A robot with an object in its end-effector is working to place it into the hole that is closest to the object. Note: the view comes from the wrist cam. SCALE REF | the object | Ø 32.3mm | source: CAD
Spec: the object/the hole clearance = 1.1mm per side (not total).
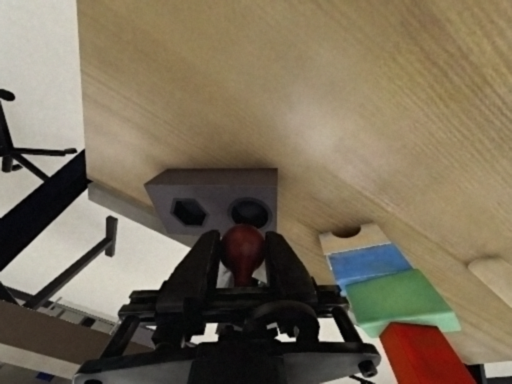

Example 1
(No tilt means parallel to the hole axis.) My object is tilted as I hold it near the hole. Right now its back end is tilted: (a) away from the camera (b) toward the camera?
b
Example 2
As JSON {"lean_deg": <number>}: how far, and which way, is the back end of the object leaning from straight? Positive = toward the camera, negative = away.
{"lean_deg": 11}
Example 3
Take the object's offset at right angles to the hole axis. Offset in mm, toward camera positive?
3.0 mm
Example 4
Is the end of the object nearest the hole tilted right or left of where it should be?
left
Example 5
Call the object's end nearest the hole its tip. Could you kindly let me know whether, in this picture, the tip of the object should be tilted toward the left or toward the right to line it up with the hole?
The tip should be tilted toward the right.
